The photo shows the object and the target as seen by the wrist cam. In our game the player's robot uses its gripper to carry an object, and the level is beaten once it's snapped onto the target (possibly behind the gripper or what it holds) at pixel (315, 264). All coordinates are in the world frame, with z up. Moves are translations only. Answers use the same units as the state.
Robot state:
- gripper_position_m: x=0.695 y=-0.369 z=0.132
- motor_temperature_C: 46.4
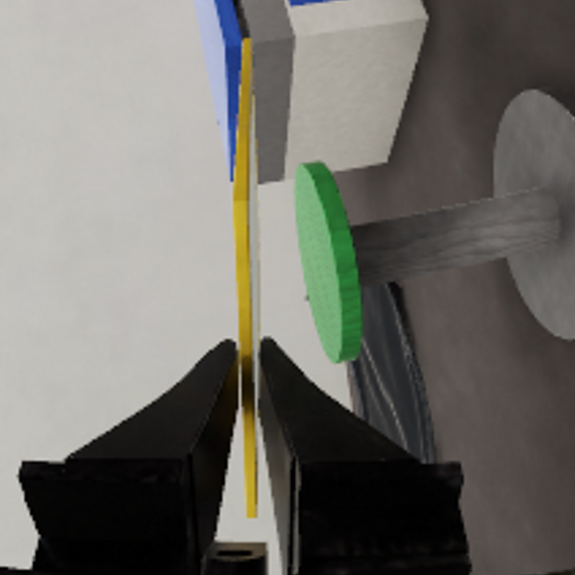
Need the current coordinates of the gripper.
x=0.695 y=-0.369 z=0.132
